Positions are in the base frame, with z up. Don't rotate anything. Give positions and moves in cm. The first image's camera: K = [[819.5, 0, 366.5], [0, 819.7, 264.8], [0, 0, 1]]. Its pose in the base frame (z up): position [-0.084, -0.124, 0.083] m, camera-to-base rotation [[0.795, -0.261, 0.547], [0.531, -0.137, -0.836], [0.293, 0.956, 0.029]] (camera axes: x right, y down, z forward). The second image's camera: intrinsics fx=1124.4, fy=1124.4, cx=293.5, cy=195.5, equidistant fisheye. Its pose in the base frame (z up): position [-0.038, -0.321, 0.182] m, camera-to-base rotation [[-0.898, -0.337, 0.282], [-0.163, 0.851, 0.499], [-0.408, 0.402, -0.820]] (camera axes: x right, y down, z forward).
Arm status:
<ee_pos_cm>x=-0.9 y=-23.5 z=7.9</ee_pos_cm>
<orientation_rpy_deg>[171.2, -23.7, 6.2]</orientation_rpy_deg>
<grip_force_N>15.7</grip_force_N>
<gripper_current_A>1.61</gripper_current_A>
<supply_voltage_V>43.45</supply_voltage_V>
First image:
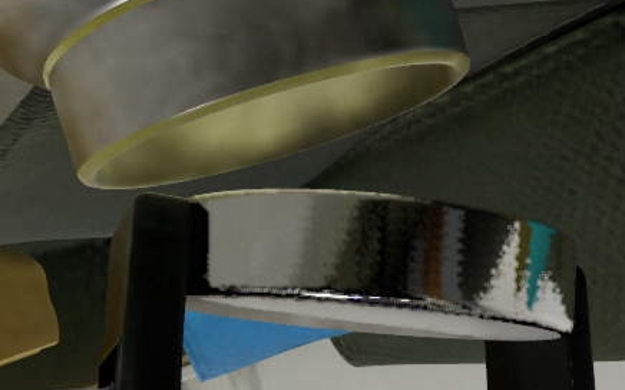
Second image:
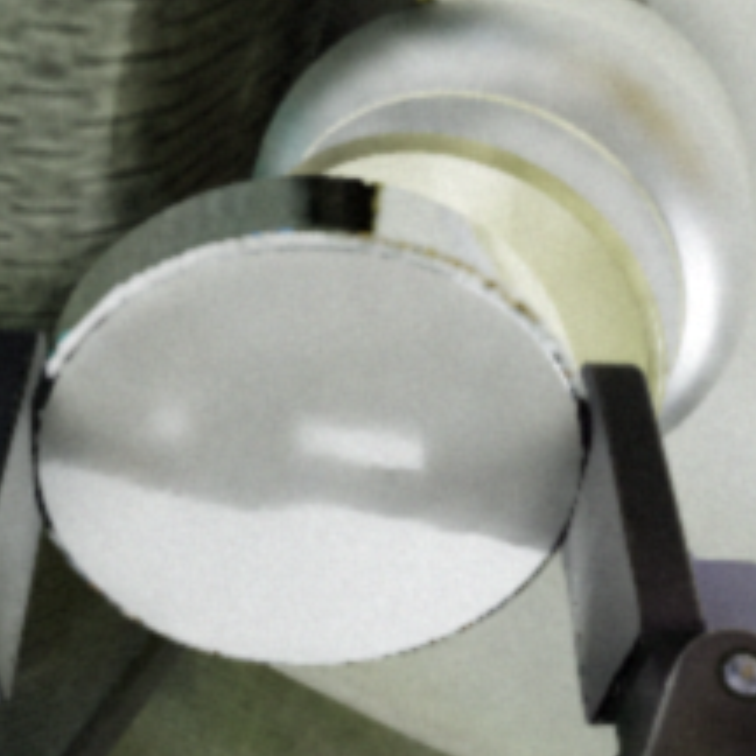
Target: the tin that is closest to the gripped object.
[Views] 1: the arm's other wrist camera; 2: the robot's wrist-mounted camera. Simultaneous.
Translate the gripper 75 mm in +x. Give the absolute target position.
x=6.6 y=-23.5 z=7.9
